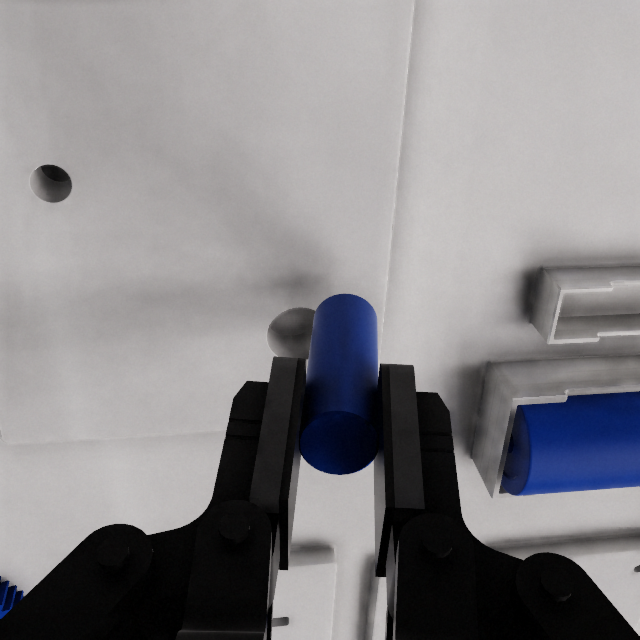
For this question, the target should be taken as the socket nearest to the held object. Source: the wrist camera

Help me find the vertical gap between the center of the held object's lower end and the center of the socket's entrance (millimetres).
12 mm
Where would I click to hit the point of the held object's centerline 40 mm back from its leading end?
x=339, y=417
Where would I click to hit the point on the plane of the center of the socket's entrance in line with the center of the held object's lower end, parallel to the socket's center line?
x=337, y=298
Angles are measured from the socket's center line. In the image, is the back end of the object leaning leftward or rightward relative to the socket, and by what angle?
Leftward, 12°
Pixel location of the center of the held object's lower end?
x=345, y=320
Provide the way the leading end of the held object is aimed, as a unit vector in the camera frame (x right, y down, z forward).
[0.06, -0.50, 0.87]
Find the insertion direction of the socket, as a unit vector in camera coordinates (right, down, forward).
[-0.15, -0.50, 0.85]
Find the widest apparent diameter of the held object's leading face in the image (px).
64 px
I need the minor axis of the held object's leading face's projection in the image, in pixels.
55 px
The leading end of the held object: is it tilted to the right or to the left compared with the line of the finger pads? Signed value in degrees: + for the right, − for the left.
0
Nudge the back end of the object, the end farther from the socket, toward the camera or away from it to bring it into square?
Away from it
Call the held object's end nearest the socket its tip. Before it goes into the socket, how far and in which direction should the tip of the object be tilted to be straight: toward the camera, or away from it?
4° toward the camera
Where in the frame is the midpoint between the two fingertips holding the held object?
x=340, y=414
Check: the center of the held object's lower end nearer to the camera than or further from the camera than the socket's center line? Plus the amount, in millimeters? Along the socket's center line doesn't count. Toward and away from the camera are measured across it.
Nearer, 7 mm
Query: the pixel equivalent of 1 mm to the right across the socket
3.7
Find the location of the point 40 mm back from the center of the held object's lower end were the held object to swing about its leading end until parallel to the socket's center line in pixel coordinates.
x=380, y=417
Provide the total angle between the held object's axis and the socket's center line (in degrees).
12°
